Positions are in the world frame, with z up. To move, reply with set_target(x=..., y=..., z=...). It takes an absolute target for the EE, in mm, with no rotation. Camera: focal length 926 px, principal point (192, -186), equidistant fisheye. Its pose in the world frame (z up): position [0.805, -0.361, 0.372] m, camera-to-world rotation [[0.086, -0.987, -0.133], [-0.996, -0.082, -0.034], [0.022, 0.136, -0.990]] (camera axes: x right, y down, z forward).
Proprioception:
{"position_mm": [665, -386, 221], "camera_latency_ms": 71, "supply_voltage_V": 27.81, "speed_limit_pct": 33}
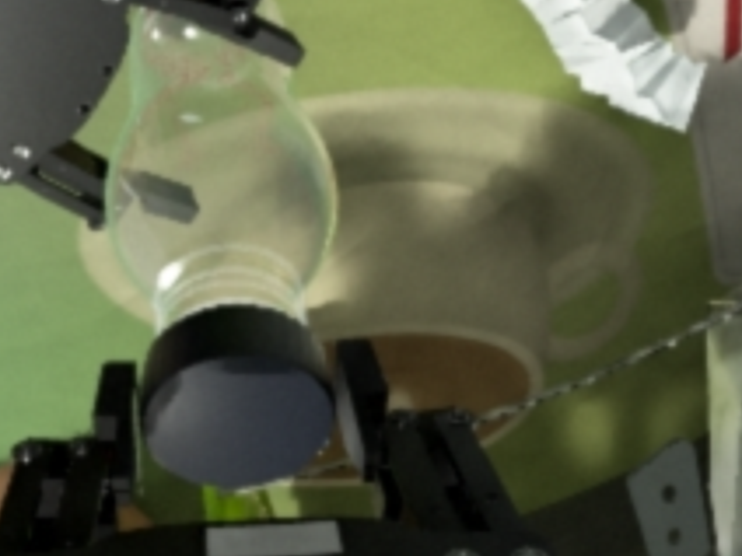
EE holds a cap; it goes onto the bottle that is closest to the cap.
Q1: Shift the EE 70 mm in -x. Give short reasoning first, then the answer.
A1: Now at [665, -386, 221]
Move by [-70, 0, 0]
x: 665 - 70 = 595
y: -386 + 0 = -386
z: 221 + 0 = 221
Final answer: set_target(x=595, y=-386, z=221)
